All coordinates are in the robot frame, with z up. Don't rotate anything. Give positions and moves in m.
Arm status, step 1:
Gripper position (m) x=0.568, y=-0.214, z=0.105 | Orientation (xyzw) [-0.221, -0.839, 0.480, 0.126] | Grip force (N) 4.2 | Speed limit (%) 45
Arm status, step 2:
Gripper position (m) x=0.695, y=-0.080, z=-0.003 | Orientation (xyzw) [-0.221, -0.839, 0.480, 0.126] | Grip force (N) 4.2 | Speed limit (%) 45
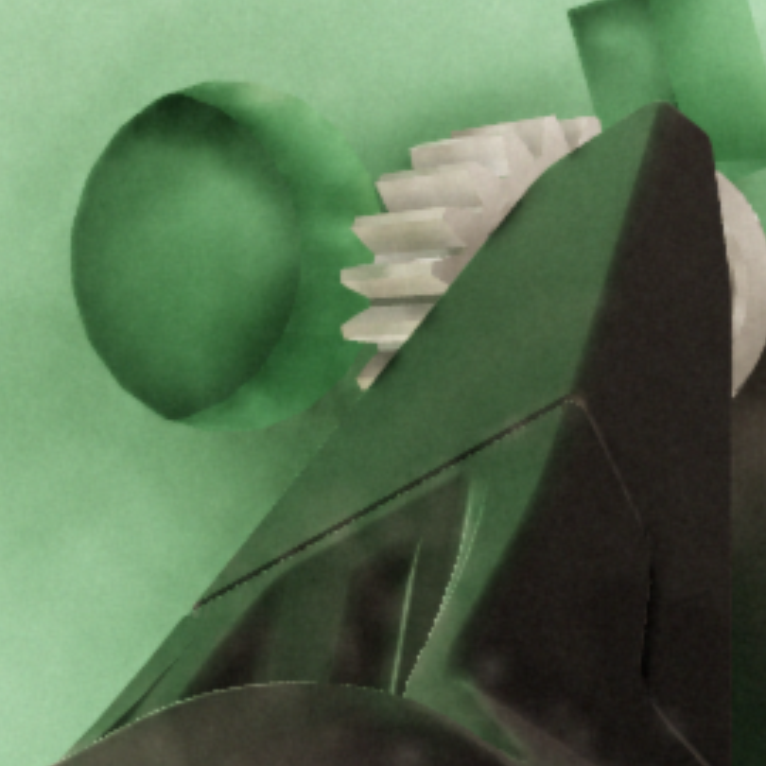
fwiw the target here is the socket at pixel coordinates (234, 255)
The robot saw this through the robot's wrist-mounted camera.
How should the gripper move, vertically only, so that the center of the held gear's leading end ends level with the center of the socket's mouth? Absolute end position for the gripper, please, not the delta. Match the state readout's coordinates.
x=0.695, y=-0.080, z=-0.012
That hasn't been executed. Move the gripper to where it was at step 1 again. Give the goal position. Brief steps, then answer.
Now at x=0.695, y=-0.080, z=-0.003
Move by x=-0.127, y=-0.134, z=0.108
x: 0.695 - 0.127 = 0.568
y: -0.080 - 0.134 = -0.214
z: -0.003 + 0.108 = 0.105
So: x=0.568, y=-0.214, z=0.105
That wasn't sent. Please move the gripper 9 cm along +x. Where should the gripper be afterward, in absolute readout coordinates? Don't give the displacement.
x=0.785, y=-0.080, z=-0.003
